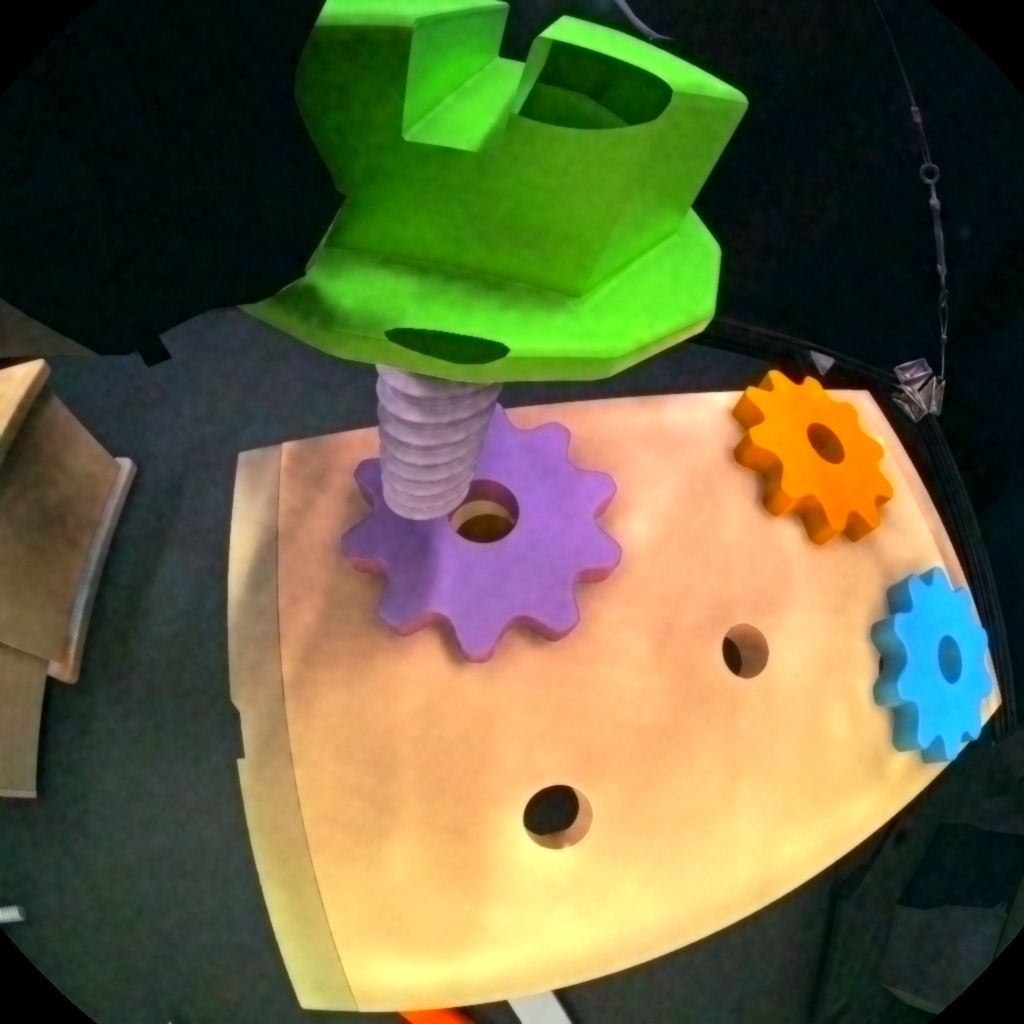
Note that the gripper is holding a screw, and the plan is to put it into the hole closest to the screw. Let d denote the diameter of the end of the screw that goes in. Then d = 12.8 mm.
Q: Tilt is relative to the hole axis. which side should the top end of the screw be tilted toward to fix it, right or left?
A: left

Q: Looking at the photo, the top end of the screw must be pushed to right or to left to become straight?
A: left

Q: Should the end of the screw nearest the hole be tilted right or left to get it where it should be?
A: right

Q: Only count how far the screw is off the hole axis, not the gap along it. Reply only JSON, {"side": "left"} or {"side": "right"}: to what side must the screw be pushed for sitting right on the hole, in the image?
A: {"side": "right"}

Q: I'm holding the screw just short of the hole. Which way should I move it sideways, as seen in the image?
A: Right.

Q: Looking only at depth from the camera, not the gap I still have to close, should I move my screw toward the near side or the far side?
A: Toward the far side.

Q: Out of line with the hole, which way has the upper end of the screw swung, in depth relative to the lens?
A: Toward the lens

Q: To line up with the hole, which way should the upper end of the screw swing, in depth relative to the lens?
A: Away from the lens

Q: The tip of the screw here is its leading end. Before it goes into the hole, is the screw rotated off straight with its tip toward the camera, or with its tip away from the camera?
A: It's rotated with its tip away from the camera.
